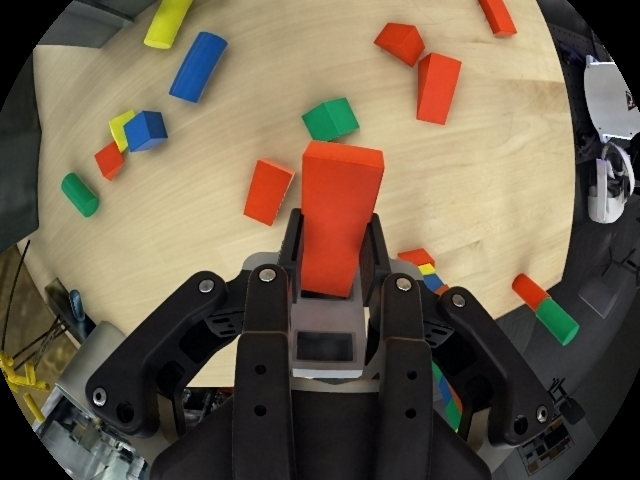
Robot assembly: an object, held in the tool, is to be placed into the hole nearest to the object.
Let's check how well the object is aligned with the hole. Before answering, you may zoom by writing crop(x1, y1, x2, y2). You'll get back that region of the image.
crop(170, 120, 410, 360)
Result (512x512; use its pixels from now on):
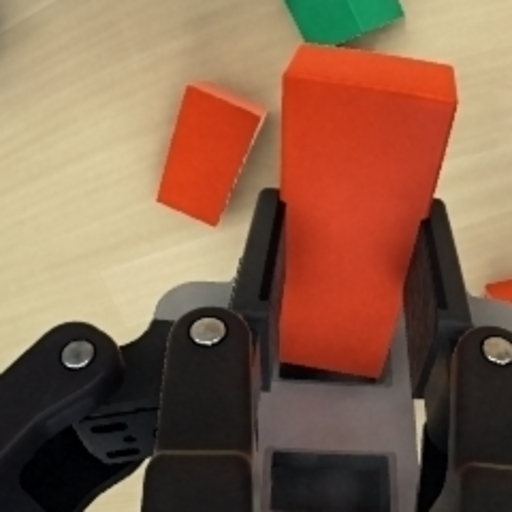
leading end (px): x=332, y=350
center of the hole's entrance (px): x=332, y=356
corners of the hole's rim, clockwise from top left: x=281, y=329, x=382, y=335, x=385, y=383, x=277, y=378
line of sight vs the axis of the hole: 31°
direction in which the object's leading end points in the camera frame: [-0.06, 0.68, 0.73]
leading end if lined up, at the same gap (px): x=333, y=350
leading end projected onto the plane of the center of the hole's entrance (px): x=331, y=356

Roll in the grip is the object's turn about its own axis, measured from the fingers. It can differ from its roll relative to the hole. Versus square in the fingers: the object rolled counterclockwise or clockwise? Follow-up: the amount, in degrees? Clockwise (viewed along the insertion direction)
clockwise, 7°

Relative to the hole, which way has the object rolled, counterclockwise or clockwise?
clockwise

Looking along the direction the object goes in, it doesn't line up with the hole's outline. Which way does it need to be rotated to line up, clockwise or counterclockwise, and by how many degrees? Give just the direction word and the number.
counterclockwise 8
